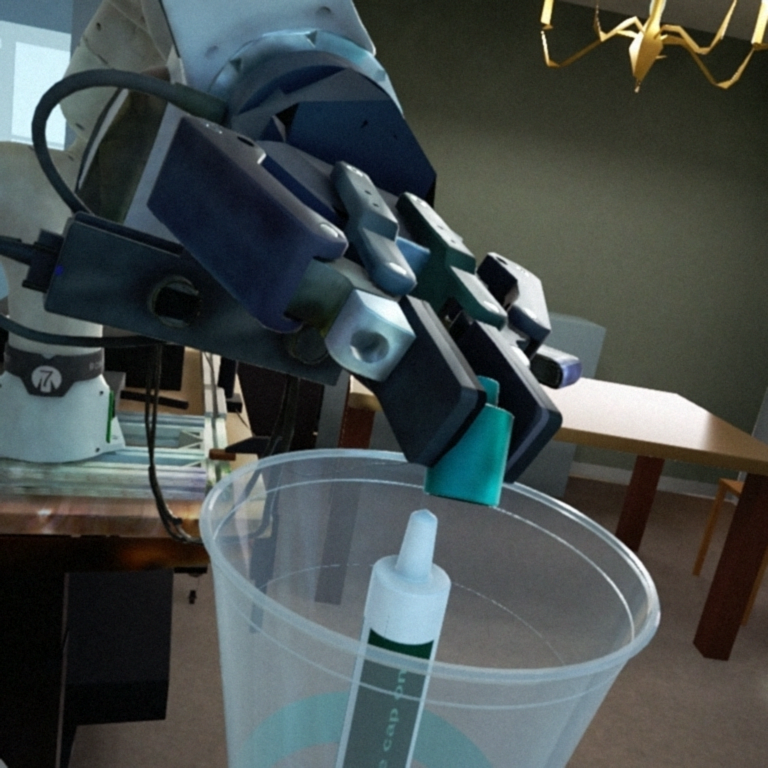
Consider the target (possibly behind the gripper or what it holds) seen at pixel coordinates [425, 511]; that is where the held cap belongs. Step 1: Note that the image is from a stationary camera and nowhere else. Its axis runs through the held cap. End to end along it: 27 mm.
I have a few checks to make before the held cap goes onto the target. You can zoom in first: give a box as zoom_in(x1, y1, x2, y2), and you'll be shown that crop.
zoom_in(360, 410, 510, 560)
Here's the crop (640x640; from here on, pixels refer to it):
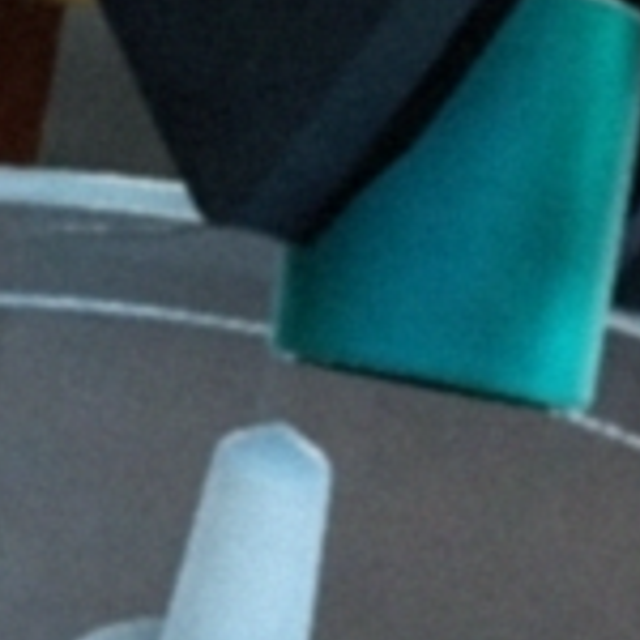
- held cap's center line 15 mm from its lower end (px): (469, 100)
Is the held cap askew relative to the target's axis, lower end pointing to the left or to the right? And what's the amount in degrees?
right, 3°
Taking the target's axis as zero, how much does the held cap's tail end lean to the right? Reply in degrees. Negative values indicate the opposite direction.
-3
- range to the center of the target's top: 15.2 cm
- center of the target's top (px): (278, 432)
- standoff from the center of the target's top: 4.3 mm
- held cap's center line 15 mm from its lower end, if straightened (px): (486, 112)
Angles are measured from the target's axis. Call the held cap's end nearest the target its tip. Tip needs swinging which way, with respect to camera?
Away from the camera.
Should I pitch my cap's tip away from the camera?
Yes.
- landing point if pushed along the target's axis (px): (409, 463)
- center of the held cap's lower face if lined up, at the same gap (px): (294, 356)
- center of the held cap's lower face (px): (425, 386)
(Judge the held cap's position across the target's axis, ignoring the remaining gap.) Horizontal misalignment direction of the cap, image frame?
right
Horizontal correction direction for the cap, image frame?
left
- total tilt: 23°
